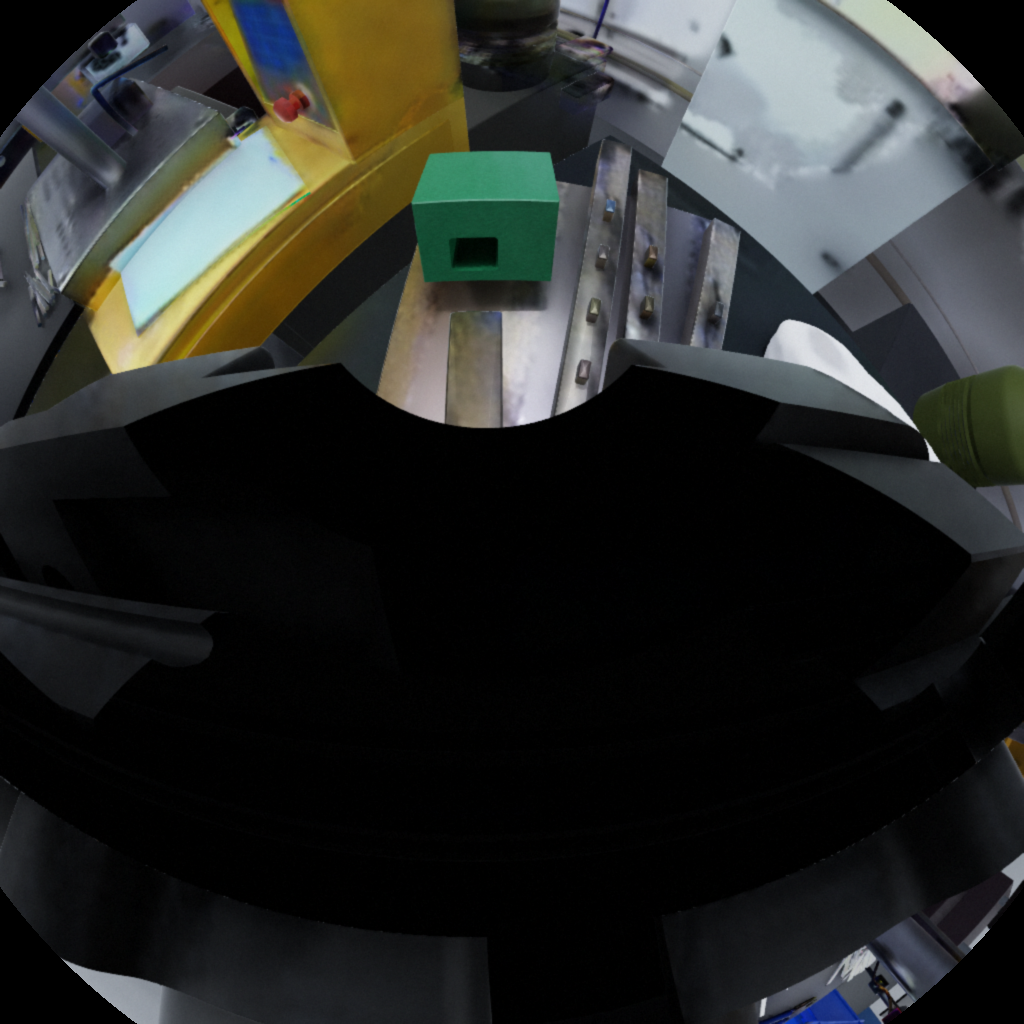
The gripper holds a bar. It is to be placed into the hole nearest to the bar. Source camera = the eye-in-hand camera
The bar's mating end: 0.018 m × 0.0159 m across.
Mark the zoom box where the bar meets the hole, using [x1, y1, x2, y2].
[360, 220, 610, 470]
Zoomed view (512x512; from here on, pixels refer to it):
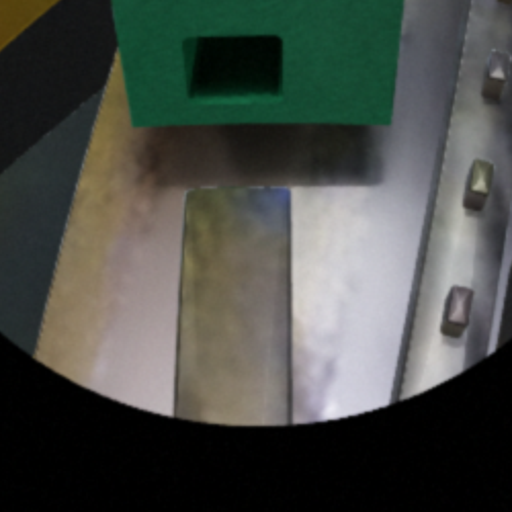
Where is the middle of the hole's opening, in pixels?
x=233, y=70
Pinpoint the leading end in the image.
x=239, y=209
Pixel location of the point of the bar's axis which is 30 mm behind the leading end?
x=236, y=361
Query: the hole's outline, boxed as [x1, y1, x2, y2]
[181, 35, 282, 104]
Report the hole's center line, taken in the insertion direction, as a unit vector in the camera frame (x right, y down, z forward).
[0.00, -0.93, 0.37]
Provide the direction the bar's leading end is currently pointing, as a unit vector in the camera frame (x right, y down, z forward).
[-0.01, -0.98, 0.18]
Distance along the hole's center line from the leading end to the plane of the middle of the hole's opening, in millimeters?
34.8 mm
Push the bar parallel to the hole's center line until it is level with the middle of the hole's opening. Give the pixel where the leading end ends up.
x=247, y=95
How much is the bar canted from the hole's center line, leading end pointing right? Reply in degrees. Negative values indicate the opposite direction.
-2
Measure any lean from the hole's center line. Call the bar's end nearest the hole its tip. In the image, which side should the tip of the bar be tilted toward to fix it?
Right
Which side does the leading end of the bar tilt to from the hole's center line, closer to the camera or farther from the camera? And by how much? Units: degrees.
closer, 11 degrees
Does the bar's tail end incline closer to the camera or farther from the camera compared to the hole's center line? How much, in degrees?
farther, 11 degrees
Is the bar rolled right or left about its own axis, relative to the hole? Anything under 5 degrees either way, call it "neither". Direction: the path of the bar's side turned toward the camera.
neither
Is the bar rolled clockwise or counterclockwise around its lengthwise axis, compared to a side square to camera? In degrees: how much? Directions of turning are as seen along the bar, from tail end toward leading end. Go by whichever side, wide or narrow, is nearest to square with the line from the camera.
counterclockwise, 3 degrees
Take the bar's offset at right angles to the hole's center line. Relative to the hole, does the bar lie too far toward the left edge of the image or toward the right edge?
It lies too far toward the right edge.
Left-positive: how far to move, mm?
3.2 mm
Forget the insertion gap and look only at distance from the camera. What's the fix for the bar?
Move it toward the camera.
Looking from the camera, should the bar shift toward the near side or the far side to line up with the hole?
Near side
